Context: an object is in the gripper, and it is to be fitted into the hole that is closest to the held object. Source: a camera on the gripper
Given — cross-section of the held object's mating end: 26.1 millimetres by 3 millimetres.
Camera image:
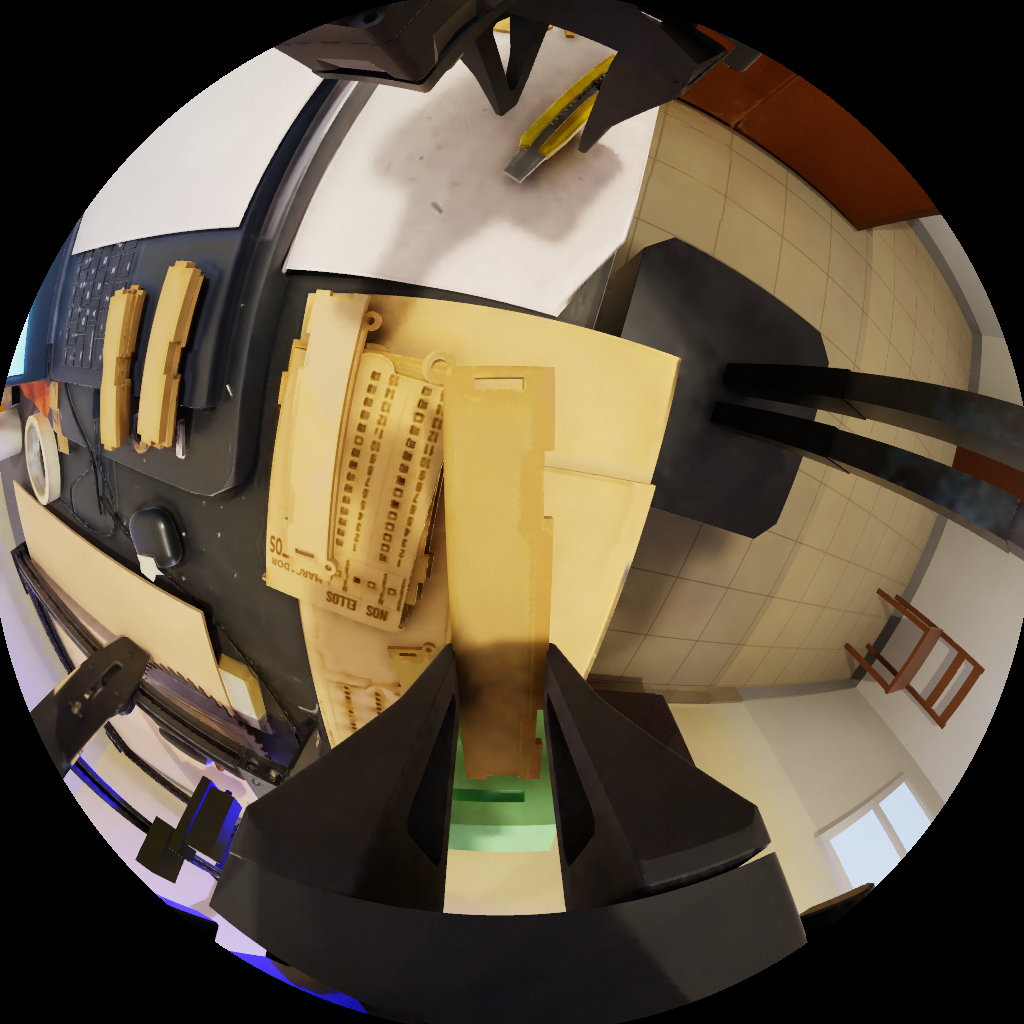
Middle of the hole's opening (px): (488,795)
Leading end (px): (502,776)
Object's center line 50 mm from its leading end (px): (500,670)
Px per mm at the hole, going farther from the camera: 2.1
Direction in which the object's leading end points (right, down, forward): [0.00, 0.98, 0.18]
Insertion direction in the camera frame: [0.00, 0.94, 0.35]
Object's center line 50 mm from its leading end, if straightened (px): (499,692)
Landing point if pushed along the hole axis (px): (503,797)
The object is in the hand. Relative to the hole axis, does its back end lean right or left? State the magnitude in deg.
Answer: Right, 1°
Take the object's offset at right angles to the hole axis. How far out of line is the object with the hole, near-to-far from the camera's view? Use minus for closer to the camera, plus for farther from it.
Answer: -1.1 mm
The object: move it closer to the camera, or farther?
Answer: Farther
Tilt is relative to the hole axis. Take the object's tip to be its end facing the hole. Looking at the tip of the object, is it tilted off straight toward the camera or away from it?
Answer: Toward
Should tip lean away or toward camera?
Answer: away
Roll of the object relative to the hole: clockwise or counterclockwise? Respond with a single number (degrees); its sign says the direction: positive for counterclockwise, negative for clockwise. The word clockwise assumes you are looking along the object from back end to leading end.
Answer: 0
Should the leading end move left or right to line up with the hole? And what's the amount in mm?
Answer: Left, 5.8 mm
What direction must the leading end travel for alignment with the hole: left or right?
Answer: Left
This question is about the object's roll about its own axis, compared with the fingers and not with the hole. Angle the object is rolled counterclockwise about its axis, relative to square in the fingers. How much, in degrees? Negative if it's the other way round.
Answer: -1
